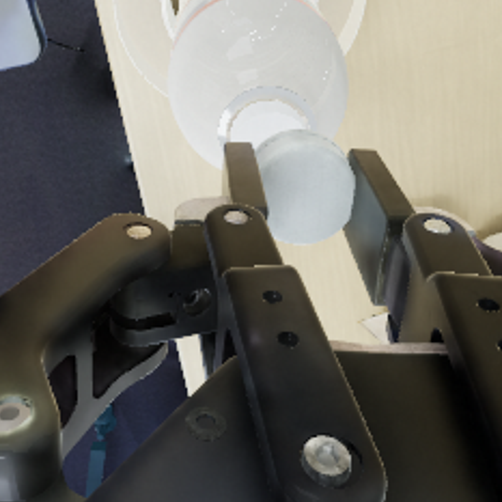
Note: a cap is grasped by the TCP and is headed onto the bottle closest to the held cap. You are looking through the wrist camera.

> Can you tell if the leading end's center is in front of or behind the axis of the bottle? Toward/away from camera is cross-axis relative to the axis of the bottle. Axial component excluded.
behind
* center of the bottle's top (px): [270, 149]
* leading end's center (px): [296, 179]
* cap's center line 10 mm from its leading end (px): [302, 194]
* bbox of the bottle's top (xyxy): [231, 112, 310, 184]
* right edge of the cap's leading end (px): [349, 166]
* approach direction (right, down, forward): [0.00, -0.37, 0.93]
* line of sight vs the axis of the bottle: 27°
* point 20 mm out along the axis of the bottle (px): [278, 184]
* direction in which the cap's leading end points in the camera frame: [-0.01, -0.27, 0.96]
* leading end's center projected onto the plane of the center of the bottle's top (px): [290, 156]
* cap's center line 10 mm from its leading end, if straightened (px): [302, 198]
